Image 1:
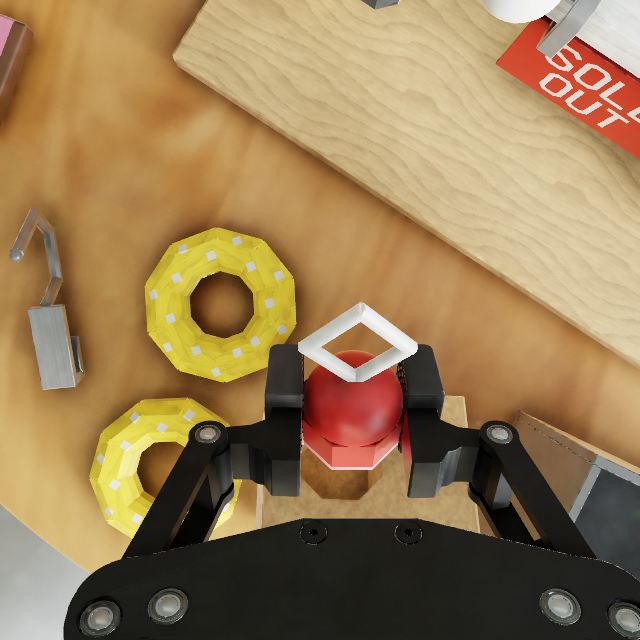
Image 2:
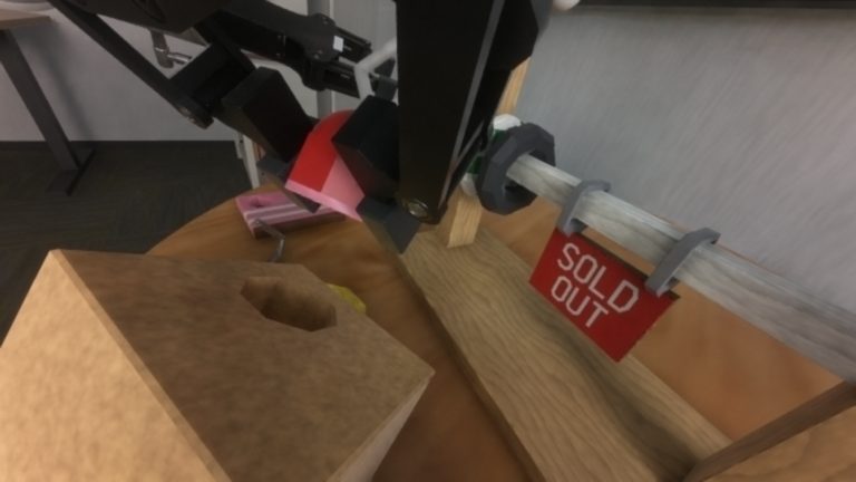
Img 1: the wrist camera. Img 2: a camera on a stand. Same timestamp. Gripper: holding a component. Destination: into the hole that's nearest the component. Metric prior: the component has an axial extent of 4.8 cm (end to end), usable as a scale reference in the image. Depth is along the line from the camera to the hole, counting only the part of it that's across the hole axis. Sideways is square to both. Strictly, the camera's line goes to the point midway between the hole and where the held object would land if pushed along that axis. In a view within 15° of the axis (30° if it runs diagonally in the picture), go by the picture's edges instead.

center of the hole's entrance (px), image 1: (339, 457)
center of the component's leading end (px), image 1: (350, 426)
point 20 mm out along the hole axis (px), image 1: (352, 426)
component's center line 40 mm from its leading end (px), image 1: (359, 332)
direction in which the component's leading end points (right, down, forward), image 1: [0.00, 0.56, 0.83]
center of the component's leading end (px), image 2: (333, 208)
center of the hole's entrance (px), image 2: (293, 301)
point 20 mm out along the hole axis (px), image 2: (332, 232)
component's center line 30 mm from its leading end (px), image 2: (384, 95)
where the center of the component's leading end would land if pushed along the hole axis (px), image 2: (282, 298)
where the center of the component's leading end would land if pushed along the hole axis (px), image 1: (334, 464)
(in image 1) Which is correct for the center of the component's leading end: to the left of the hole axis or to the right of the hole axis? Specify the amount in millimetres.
0 mm
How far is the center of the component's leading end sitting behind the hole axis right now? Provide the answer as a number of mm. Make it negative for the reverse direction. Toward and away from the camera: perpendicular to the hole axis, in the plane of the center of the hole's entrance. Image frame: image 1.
-3
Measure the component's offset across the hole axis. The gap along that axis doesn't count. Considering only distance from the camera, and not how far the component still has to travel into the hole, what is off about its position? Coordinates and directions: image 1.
It is too close to the camera
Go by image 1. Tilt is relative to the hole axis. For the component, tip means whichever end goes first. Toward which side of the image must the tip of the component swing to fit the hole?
Left
